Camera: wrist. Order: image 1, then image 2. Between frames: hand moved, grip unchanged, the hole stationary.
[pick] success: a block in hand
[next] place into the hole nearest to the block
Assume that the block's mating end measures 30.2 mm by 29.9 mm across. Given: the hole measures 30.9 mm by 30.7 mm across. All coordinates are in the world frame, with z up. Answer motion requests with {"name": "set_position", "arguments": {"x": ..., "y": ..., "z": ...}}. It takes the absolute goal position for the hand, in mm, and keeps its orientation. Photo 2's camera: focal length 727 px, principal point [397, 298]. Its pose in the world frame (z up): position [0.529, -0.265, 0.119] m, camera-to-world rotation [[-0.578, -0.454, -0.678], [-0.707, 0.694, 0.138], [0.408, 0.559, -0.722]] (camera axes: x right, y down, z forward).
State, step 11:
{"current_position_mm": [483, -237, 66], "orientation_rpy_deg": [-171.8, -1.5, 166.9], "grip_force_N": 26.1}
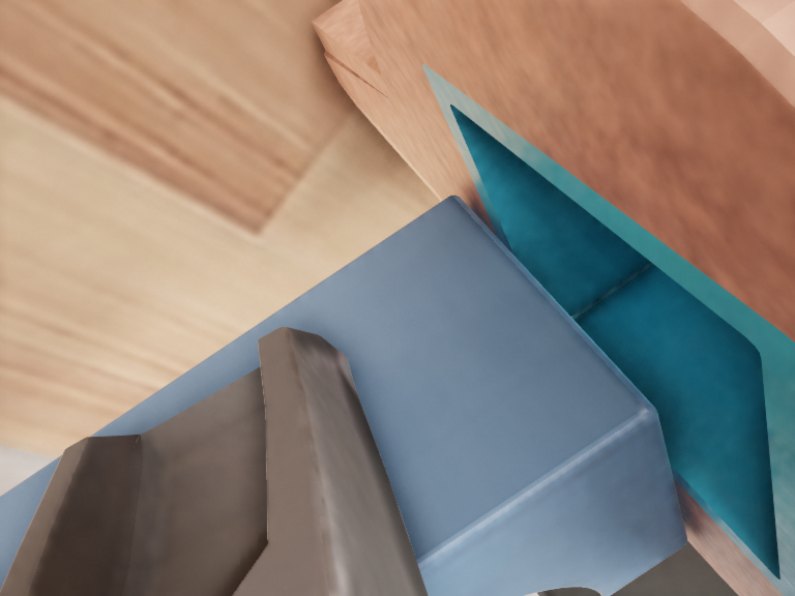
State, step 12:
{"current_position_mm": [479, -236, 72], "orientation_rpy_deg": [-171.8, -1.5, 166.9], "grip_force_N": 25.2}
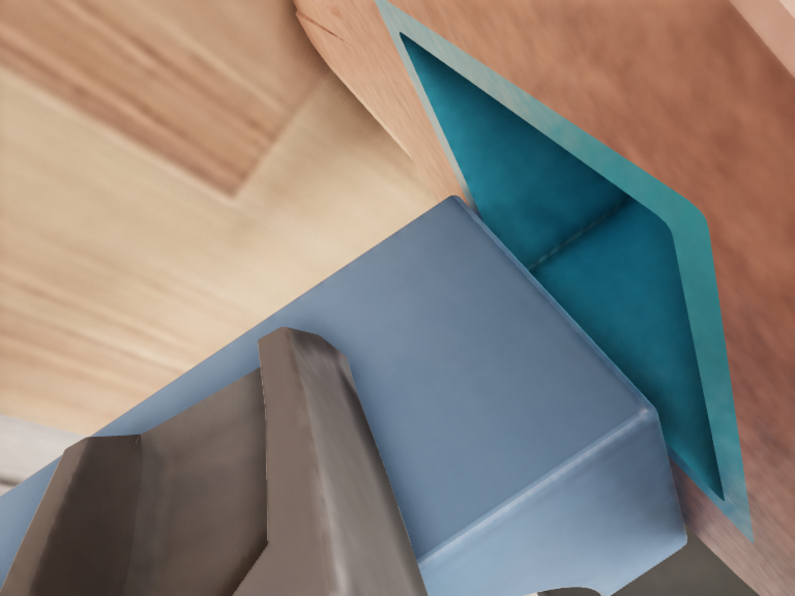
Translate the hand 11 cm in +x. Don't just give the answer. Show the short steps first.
Now at [479, -236, 72]
Move by [110, 0, 0]
x: 479 + 110 = 589
y: -236 + 0 = -236
z: 72 + 0 = 72
Answer: {"name": "set_position", "arguments": {"x": 589, "y": -236, "z": 72}}
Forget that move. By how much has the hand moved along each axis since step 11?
[-4, 1, 6]
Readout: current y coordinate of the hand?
-236
